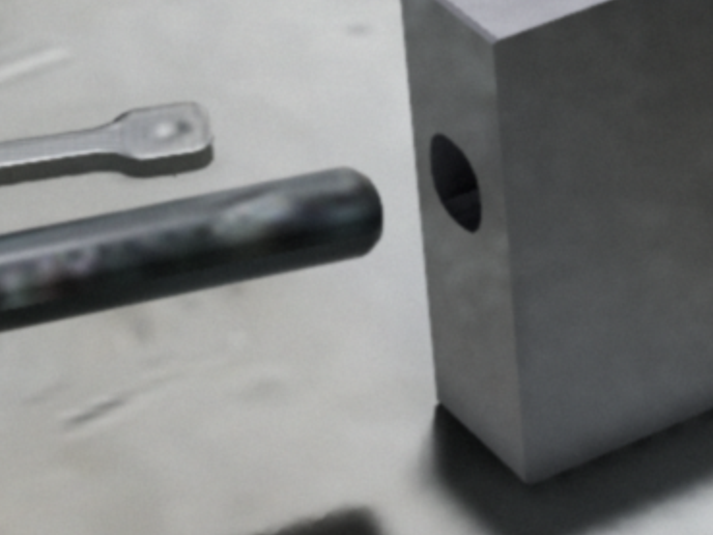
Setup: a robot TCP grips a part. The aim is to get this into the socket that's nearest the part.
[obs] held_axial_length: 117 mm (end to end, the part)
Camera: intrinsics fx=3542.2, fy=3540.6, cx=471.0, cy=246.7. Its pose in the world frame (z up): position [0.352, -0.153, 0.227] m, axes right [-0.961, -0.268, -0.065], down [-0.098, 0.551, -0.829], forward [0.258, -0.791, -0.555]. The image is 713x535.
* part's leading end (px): [373, 207]
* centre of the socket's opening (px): [455, 183]
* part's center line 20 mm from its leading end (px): [184, 245]
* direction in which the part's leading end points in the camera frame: [0.92, -0.19, 0.34]
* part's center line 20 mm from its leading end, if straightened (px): [197, 273]
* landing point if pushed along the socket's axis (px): [455, 176]
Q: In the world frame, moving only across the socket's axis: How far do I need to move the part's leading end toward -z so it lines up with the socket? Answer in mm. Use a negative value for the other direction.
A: 1
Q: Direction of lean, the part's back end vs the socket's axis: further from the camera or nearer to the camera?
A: further
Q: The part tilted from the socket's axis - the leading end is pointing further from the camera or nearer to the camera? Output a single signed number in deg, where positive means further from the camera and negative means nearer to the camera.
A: -4
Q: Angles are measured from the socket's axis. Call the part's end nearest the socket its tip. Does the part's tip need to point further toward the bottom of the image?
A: No
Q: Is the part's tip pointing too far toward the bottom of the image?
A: Yes
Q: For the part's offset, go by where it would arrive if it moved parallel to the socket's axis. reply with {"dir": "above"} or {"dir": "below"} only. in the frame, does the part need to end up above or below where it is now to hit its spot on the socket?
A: {"dir": "below"}
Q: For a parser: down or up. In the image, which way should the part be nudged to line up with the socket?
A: down
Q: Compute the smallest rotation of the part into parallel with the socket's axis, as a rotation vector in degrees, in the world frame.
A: [-4, 3, 8]
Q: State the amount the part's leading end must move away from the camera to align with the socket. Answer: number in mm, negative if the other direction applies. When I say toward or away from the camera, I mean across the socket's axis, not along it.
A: 1
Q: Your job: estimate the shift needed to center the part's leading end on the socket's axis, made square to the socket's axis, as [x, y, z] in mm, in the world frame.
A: [0.0, 0.0, -0.8]
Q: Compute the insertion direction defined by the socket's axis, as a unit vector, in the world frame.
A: [-0.69, -0.72, 0.00]
